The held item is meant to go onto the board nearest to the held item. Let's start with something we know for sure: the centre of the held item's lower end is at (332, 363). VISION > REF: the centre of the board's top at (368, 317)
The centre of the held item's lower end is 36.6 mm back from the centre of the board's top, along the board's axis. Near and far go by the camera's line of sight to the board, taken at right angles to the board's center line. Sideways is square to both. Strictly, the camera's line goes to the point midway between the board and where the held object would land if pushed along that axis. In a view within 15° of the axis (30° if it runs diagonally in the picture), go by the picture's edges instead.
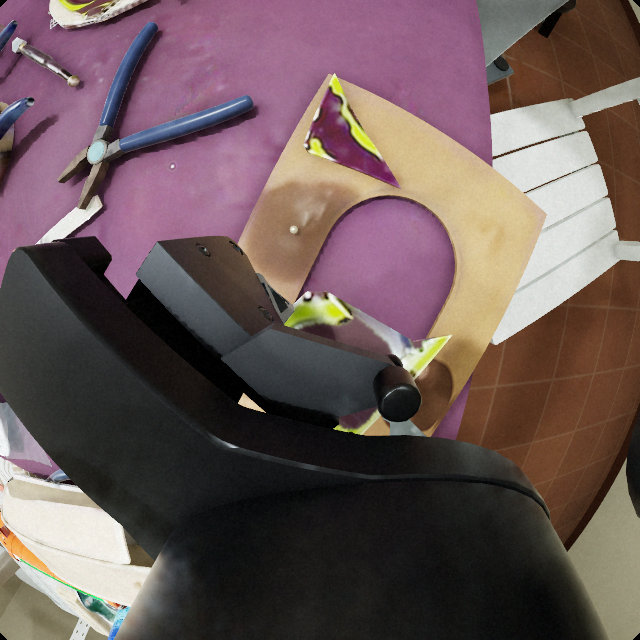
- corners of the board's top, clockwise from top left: (328, 72), (547, 214), (384, 497), (172, 421)
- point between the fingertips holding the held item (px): (333, 369)
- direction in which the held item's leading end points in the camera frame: [-0.14, -0.12, 0.98]
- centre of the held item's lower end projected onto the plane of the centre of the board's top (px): (327, 339)
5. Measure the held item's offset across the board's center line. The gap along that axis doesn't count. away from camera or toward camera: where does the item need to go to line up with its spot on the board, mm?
toward camera, 1 mm
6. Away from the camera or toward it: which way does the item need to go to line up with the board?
toward
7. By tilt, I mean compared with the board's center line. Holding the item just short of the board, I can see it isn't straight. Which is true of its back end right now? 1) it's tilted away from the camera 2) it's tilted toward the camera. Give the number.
2
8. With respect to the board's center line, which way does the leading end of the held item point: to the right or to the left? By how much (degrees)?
8 degrees left
